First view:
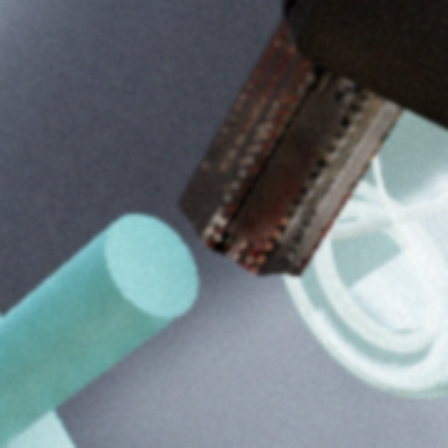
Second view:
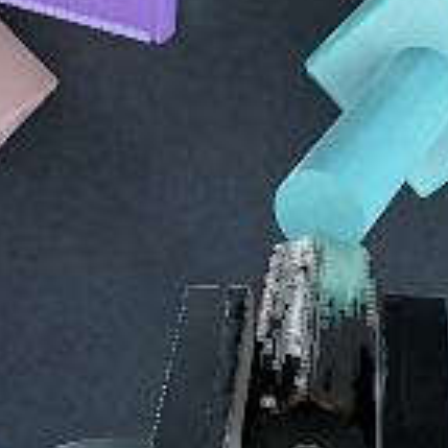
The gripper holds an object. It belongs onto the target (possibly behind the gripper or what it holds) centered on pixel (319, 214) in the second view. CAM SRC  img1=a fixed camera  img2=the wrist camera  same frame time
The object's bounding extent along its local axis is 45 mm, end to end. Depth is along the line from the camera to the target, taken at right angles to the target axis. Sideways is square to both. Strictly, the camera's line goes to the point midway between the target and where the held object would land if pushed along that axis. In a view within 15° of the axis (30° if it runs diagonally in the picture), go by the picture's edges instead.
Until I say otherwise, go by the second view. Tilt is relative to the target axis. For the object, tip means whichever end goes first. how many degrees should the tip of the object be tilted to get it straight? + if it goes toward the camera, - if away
+18°
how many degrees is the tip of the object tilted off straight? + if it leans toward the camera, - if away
-18°
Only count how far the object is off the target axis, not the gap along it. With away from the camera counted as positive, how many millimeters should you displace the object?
-3.2 mm
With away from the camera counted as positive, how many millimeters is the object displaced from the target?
3.2 mm
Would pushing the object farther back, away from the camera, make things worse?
Yes
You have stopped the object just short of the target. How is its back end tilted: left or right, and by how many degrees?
Right, 11°
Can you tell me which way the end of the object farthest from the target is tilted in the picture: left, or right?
Right
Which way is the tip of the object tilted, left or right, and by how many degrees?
Left, 11 degrees
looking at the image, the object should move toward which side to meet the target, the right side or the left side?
the left side
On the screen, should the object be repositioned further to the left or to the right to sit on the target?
It should be repositioned further to the left.
